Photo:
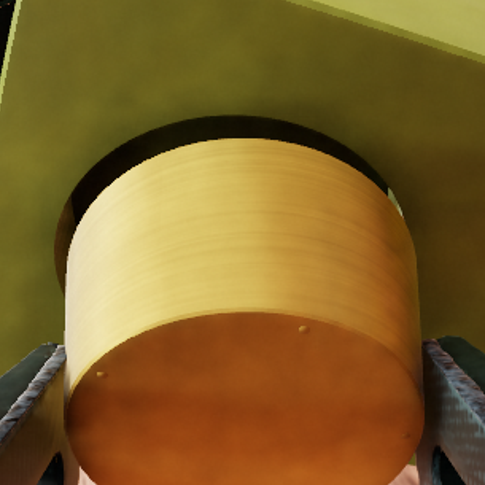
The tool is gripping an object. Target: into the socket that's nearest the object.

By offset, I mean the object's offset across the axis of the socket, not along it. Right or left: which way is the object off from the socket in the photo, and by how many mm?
Right, 2 mm
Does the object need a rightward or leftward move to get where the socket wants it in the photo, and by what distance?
Leftward, 2 mm
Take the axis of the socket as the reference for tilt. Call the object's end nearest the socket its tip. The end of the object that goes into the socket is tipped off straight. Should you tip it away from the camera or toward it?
toward
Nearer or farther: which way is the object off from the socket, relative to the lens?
Nearer
